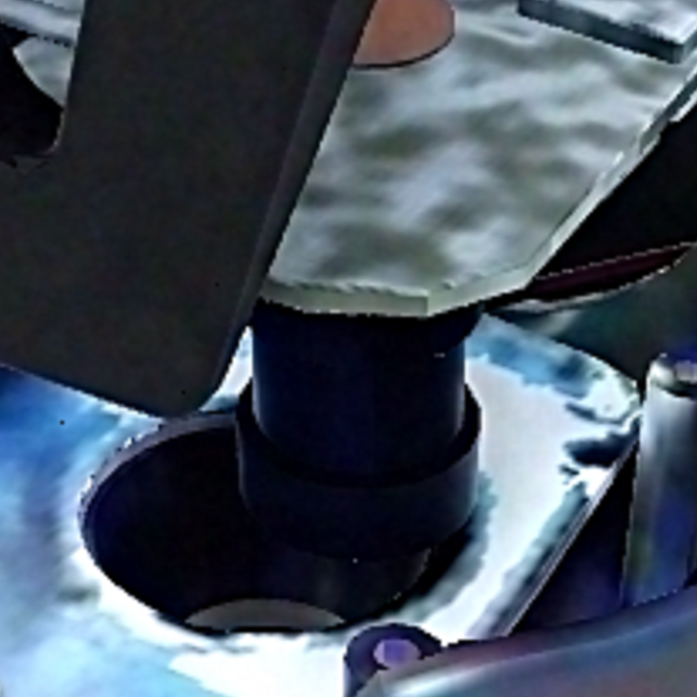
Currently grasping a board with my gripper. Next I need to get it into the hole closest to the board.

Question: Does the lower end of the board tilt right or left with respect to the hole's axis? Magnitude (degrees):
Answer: right, 1 degree

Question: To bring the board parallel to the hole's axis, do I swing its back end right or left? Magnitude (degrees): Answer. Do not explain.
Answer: right, 1 degree

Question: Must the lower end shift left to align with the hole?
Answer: yes

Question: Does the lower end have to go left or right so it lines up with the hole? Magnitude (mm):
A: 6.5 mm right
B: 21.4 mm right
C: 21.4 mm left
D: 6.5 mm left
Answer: D

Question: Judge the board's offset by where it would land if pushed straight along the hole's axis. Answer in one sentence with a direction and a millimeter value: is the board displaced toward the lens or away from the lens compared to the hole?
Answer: It is displaced 2.6 mm away from the lens.

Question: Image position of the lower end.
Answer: (359, 490)

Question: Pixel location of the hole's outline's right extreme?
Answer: (440, 520)

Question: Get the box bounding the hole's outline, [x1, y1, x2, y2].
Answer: [81, 409, 439, 631]

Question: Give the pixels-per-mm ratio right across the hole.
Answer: 15.0

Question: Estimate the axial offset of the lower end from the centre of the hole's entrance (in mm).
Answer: 0.3 mm

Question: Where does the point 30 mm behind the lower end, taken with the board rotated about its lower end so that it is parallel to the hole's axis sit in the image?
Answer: (366, 71)

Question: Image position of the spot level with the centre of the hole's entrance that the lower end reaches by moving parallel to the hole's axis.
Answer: (359, 493)

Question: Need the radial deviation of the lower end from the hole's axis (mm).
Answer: 7.0 mm

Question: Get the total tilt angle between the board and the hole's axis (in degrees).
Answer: 1 degree
